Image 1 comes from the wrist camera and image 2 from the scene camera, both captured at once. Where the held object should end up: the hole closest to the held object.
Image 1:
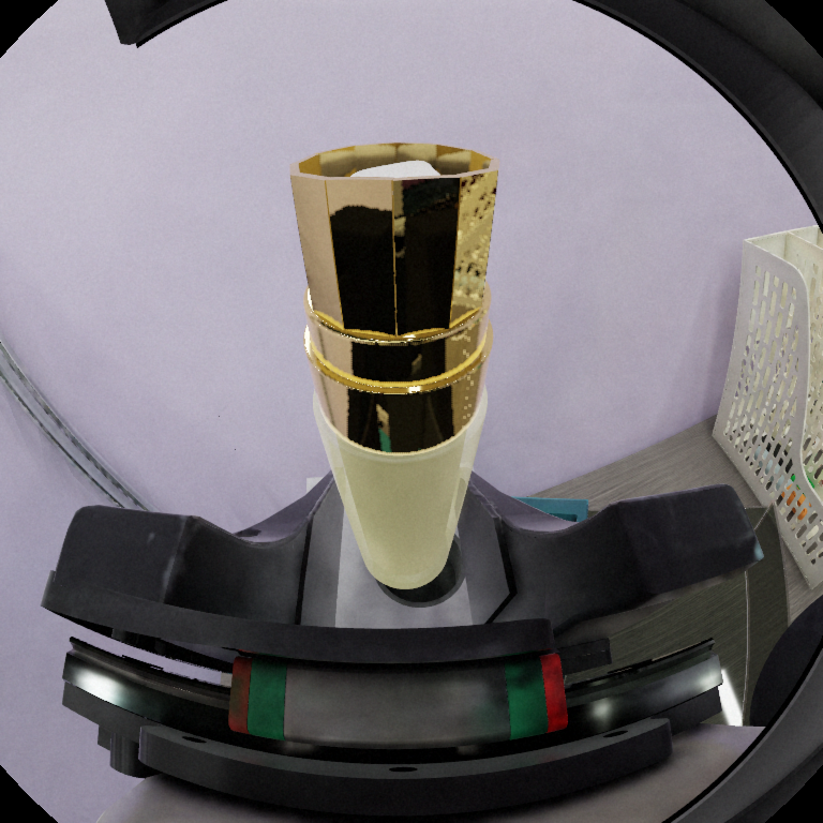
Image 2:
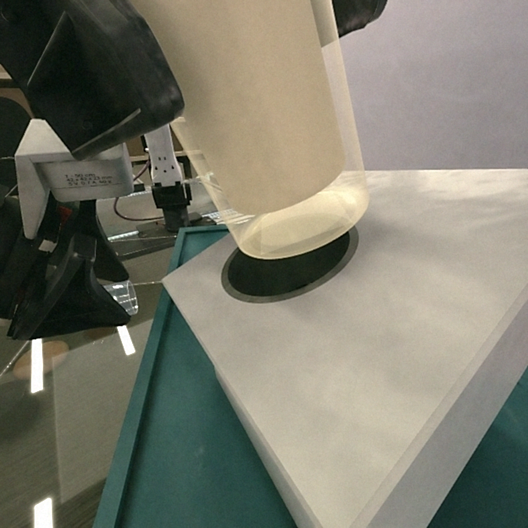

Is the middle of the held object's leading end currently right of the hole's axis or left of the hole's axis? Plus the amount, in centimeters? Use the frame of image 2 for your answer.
0.8 cm right
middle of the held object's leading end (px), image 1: (405, 549)
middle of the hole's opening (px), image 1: (419, 561)
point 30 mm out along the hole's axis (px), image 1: (420, 541)
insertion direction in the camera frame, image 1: [0.01, 0.65, 0.76]
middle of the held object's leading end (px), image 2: (299, 219)
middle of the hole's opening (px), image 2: (284, 250)
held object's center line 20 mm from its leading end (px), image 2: (275, 156)
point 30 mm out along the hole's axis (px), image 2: (248, 164)
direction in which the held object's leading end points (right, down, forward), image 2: [0.39, 0.76, 0.52]
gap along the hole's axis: 0.9 cm
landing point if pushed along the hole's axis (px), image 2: (307, 242)
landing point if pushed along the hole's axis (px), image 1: (405, 555)
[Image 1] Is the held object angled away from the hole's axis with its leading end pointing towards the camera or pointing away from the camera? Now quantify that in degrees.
1 degree away
